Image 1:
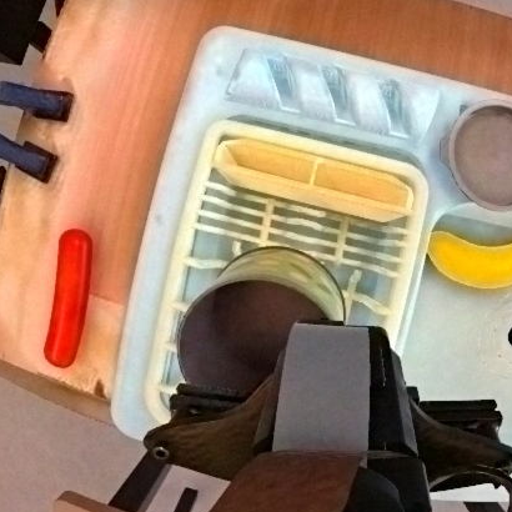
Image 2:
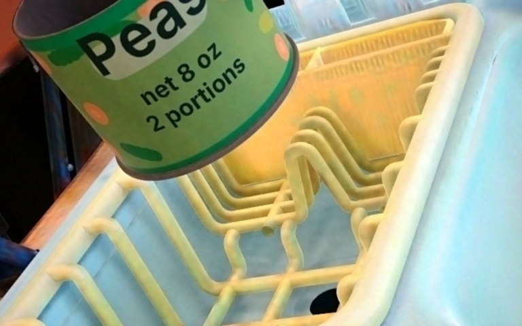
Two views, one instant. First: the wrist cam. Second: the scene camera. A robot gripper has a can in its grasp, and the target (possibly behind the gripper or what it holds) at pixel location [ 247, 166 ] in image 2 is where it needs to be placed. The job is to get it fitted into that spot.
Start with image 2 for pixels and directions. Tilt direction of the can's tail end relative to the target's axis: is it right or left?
left

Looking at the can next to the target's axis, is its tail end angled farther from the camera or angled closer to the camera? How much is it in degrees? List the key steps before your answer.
If it were straight, the can would be seen about 70° from end-on
It's seen about 63° from end-on
Its tail end leans 70 - 63 = 7° closer to the camera, so its leading end points farther from the camera
Answer: closer, 7 degrees

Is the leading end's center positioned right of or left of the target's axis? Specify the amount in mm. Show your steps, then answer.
Leading end at x=206, y=103, target at x=247, y=166
Gap along the axis ≈ 25.6 mm
Pushed straight in, it lands at x=241, y=169
Its miss has a component of 6.1 px left
Scale that way ≈ 3.11 px/mm
Offset = 6.1 / 3.11 = 2.0 mm
Answer: left, 2.0 mm
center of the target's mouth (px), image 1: x=282, y=303
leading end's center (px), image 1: x=276, y=312
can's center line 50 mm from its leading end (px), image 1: x=260, y=353
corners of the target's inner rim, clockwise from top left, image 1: x=216, y=129, x=421, y=178, x=350, y=461, x=152, y=413
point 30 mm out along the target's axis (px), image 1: x=280, y=312
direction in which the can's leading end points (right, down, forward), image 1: [0.04, -0.04, 1.00]
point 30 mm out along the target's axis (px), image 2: x=205, y=89
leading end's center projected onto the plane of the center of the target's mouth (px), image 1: x=279, y=305

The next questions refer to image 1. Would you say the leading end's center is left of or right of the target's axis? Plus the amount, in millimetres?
left, 1.8 mm

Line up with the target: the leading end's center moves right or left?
right
